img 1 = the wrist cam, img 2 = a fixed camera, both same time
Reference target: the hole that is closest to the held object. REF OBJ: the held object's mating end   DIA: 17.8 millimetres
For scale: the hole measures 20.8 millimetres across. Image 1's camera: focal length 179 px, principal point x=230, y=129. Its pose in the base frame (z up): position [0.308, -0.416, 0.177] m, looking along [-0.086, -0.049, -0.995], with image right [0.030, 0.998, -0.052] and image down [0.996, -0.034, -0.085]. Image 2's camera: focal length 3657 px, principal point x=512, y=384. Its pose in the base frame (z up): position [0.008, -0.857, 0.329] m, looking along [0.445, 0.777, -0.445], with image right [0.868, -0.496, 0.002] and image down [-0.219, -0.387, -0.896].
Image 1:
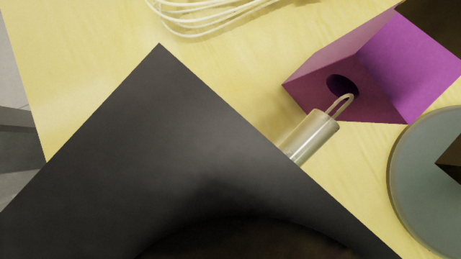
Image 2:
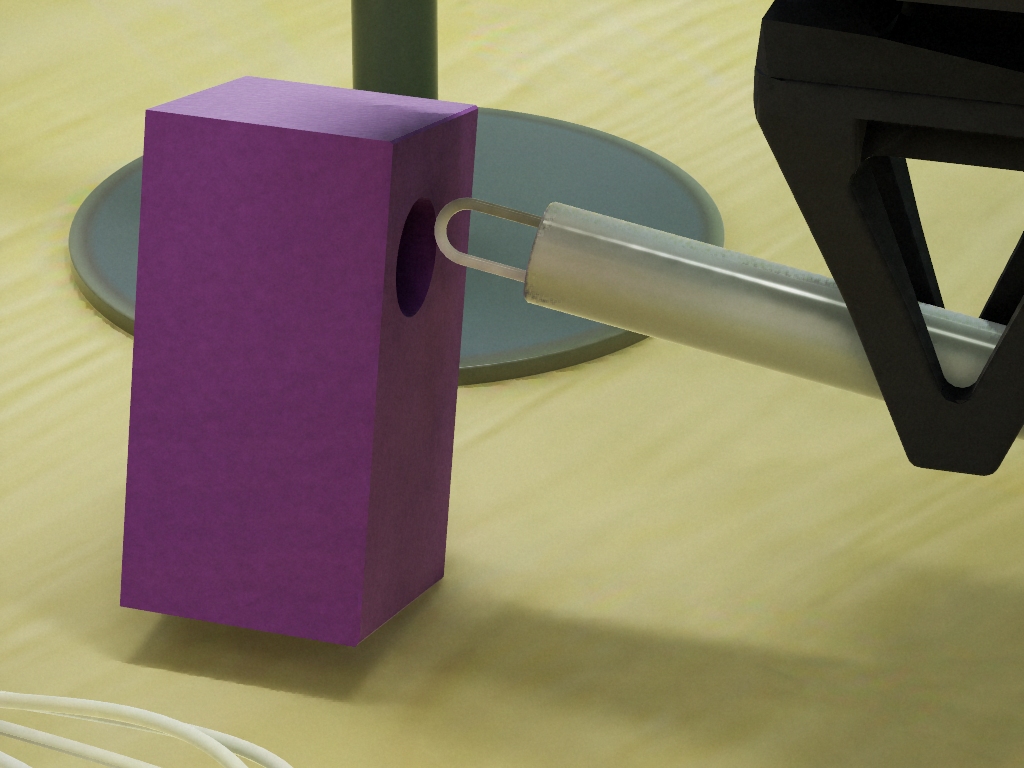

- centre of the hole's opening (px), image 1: x=341, y=88
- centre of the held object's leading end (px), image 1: x=350, y=93
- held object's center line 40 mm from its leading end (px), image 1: x=300, y=145
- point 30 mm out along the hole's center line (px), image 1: x=305, y=122
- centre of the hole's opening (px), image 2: x=416, y=257
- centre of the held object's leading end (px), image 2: x=435, y=222
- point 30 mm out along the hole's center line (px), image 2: x=584, y=280
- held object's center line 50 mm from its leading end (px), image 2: x=715, y=299
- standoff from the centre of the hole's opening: 2 mm
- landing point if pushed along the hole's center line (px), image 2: x=426, y=221
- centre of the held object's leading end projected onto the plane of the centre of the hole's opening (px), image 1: x=352, y=91

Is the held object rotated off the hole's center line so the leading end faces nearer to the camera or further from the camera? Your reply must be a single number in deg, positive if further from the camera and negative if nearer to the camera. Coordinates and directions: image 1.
-10

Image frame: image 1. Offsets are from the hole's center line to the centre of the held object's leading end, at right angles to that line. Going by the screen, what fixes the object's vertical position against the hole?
Bring it higher

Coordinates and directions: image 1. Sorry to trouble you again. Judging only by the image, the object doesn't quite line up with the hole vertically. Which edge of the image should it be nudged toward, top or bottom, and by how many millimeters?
Top, 6 mm

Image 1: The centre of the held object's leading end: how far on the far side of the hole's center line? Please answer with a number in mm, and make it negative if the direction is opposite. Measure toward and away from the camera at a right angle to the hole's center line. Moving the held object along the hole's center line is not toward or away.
-3

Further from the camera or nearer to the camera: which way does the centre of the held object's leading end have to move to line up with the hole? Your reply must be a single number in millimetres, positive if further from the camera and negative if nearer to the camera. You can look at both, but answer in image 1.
3

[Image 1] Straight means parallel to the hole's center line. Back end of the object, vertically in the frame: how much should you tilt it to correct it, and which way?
2°, up
